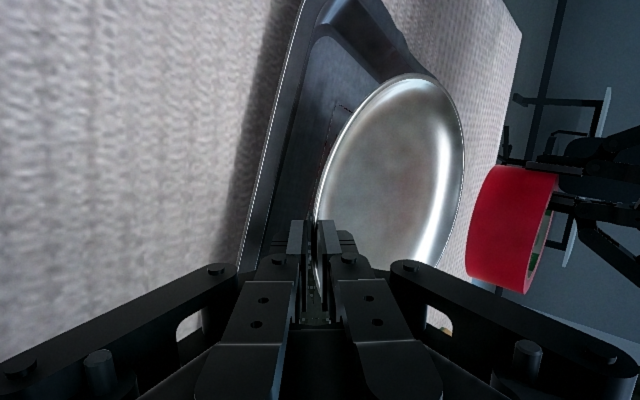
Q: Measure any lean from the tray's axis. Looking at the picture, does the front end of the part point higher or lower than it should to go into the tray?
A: higher

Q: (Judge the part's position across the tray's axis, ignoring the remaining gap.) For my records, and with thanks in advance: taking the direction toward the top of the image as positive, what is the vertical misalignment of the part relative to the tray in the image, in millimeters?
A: +25.3 mm

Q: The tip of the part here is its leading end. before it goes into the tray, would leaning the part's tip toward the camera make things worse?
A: no

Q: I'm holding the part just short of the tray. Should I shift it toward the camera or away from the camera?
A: I should shift it away from the camera.

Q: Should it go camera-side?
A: No.
